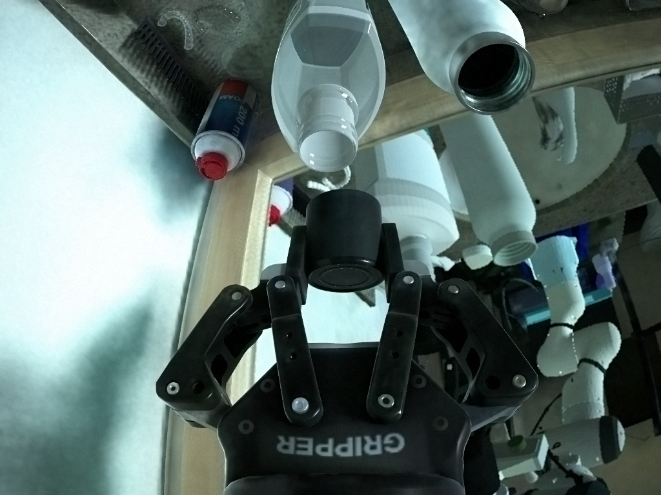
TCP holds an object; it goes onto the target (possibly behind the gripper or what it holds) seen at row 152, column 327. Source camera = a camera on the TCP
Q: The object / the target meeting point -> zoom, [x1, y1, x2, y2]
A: [190, 50, 430, 290]
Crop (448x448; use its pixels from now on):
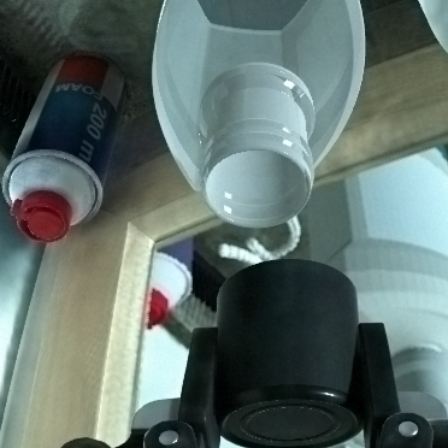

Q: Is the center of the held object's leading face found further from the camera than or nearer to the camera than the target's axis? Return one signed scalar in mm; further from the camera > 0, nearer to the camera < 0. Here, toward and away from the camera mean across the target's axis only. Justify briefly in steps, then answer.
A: Leading end at (287, 300), target at (256, 190)
Gap along the axis ≈ 32.7 mm
Pushed straight on, it lands at (283, 222)
Its miss has a component of 33.0 px further from the camera
Scale that way ≈ 2.27 px/mm
Offset = 33.0 / 2.27 = 14.5 mm
=> 14.5

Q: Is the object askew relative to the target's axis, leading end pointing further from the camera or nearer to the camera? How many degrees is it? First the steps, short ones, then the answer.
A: If it were straight, the object would be seen about 51° from end-on
It's seen about 56° from end-on
Its back end leans 56 - 51 = 5° further from the camera, so its leading end points nearer to the camera
=> 5° nearer
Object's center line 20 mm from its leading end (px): (288, 359)
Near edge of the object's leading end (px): (287, 257)
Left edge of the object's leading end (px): (217, 301)
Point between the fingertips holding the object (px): (288, 347)
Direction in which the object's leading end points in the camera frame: [0.00, -0.88, 0.47]
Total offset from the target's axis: 16.9 mm
